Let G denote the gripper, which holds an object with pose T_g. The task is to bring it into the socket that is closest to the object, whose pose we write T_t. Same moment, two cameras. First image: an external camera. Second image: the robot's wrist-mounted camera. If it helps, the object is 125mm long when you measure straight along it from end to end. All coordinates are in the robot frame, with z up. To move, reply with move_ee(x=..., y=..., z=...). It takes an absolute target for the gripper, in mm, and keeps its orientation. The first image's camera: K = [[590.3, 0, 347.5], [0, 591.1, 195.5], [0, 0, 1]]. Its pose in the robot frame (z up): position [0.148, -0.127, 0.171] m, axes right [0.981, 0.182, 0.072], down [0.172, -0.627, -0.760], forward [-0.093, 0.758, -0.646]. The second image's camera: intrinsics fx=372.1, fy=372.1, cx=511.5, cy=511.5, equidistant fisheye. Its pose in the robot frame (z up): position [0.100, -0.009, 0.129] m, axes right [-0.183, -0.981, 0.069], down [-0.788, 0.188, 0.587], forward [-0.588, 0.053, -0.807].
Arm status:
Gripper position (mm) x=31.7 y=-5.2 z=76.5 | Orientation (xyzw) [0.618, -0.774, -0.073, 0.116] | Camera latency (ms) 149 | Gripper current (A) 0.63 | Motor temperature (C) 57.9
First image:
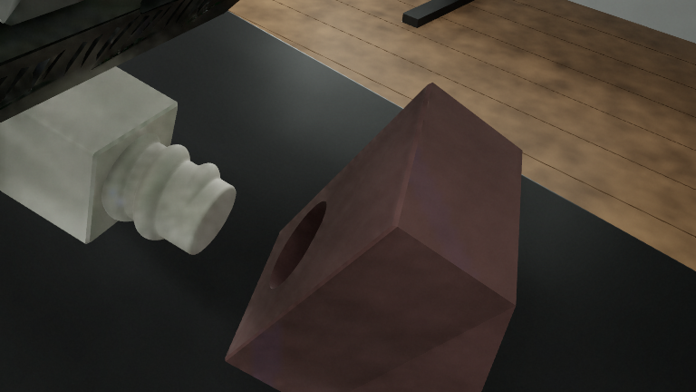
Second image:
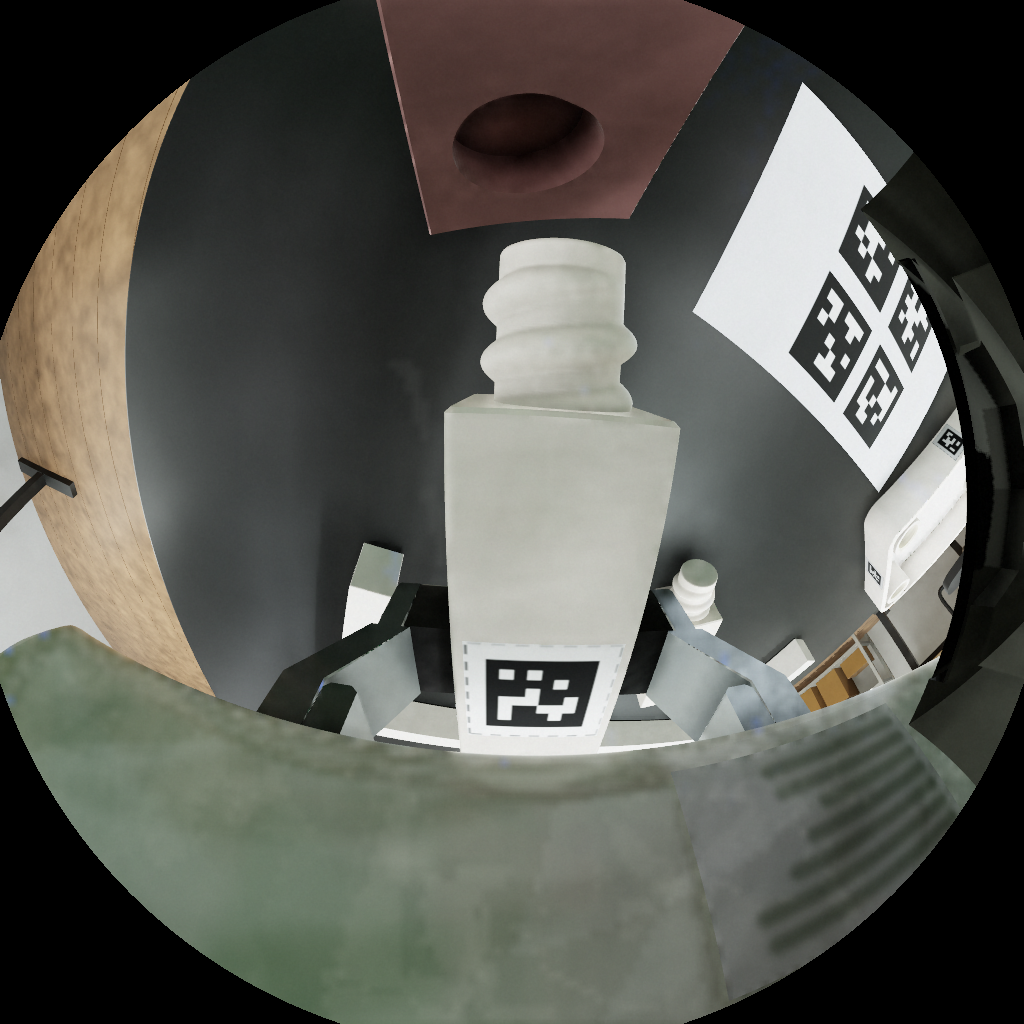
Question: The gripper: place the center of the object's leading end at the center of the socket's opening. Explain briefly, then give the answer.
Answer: Now at x=31.7 y=-5.2 z=76.5
Move by x=22.0 y=0.9 z=-3.4
x: 31.7 + 22.0 = 53.7
y: -5.2 + 0.9 = -4.3
z: 76.5 - 3.4 = 73.1
So: move_ee(x=53.7, y=-4.3, z=73.1)
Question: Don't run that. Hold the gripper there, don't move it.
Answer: move_ee(x=31.7, y=-5.2, z=76.5)
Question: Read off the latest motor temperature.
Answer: 57.9 C
